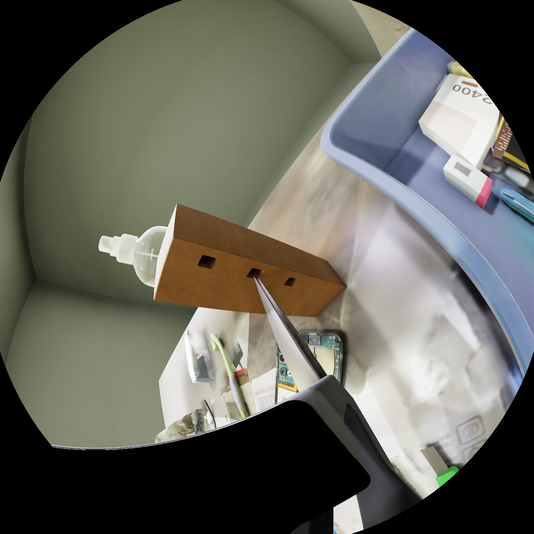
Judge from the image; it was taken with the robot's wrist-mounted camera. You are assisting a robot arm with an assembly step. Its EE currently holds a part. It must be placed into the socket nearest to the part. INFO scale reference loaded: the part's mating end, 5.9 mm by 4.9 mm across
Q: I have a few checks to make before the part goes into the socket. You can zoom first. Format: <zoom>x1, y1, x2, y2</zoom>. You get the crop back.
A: <zoom>210, 230, 310, 330</zoom>
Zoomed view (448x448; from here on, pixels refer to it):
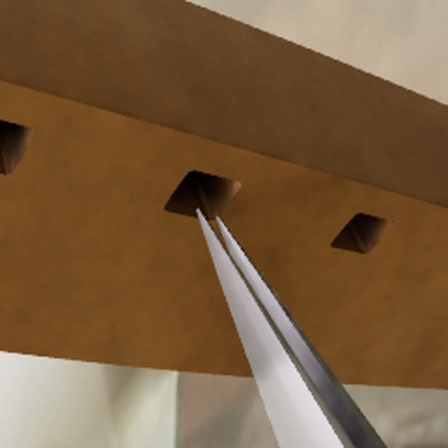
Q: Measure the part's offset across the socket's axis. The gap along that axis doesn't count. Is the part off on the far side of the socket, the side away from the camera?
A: Yes
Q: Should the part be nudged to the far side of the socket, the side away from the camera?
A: No
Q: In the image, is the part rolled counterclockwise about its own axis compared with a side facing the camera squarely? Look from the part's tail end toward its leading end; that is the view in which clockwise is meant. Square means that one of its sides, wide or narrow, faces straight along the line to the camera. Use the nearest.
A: Yes
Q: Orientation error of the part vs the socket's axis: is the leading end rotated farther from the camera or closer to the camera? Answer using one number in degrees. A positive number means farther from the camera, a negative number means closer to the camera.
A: 1
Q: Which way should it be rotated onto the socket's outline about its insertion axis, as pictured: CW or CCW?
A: CCW
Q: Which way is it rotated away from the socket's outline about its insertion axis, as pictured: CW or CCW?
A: CW
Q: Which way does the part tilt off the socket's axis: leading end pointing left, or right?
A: Left
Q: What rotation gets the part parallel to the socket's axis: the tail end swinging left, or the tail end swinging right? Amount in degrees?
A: 3 deg left
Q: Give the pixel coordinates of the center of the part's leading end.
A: (208, 213)
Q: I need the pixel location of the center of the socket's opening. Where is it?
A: (202, 196)
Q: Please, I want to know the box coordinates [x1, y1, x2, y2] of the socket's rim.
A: [161, 168, 243, 221]
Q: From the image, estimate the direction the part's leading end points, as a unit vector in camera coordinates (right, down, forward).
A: [-0.38, -0.63, 0.68]
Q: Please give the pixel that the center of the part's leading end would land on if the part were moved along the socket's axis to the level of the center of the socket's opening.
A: (207, 212)
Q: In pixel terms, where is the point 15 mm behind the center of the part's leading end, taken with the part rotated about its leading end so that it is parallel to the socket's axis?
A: (253, 319)
